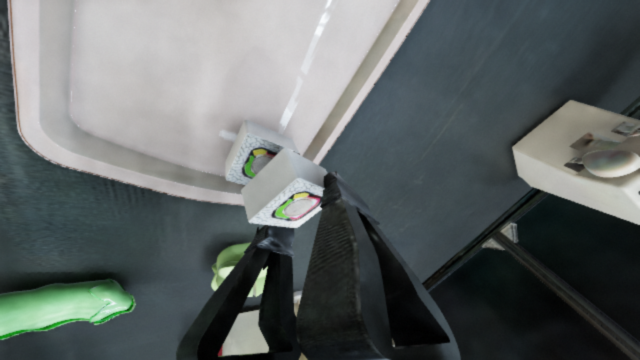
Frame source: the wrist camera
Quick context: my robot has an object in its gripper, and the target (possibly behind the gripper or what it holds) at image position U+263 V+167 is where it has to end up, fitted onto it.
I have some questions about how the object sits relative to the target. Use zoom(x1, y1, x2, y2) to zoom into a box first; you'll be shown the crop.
zoom(170, 60, 340, 230)
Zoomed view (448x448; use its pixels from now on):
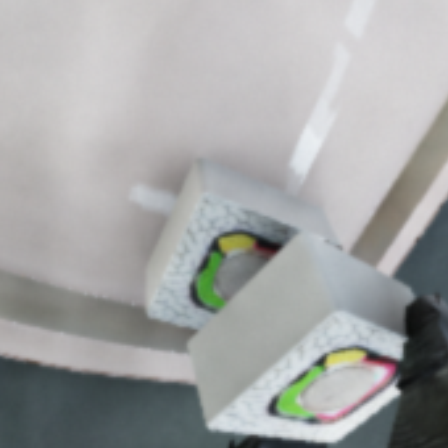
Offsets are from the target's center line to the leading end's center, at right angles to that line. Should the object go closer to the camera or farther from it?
Farther
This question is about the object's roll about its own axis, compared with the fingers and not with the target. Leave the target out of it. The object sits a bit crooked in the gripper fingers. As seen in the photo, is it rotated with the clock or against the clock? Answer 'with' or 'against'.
with
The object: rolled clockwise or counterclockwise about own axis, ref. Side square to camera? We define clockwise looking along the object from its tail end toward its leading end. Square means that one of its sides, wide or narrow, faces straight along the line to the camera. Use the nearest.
Counterclockwise
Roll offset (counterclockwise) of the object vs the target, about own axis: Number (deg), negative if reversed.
-12
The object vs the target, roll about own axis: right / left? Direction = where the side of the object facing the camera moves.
Right
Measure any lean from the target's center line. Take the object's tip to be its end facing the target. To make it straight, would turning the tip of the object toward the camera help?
No
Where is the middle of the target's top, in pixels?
x=247, y=282
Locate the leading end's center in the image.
x=305, y=312
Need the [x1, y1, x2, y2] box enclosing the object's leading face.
[182, 225, 411, 374]
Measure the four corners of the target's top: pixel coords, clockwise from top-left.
x=203, y=190, x=347, y=247, x=281, y=353, x=142, y=319
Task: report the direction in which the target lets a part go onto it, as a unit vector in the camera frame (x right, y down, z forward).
[-0.33, -0.60, 0.73]
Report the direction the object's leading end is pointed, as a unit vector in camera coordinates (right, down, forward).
[-0.39, -0.75, 0.53]
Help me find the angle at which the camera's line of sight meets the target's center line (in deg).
35 deg
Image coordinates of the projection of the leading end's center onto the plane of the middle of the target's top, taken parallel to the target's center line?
x=288, y=264
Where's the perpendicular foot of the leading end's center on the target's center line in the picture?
x=259, y=332
